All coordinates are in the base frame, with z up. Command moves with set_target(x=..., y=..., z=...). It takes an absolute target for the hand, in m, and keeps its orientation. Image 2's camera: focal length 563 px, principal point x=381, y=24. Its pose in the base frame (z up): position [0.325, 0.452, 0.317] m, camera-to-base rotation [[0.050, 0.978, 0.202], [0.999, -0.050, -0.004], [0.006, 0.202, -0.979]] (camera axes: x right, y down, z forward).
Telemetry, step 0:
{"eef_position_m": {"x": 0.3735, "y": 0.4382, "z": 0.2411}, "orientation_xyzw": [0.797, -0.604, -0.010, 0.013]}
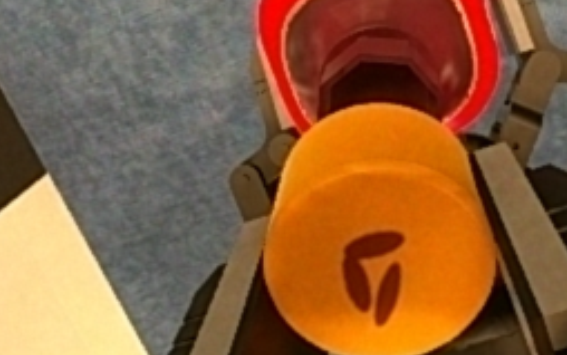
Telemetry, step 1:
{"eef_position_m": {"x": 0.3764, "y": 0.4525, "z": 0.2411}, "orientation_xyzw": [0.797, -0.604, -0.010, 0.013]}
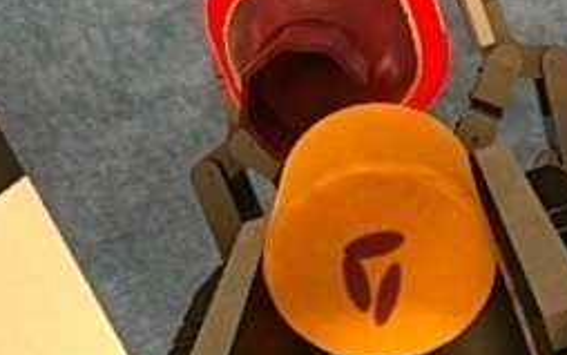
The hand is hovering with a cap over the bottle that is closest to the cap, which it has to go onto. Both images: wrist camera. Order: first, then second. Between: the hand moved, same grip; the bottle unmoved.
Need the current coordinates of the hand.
{"x": 0.3764, "y": 0.4525, "z": 0.2411}
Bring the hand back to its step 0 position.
set_target(x=0.3735, y=0.4382, z=0.2411)
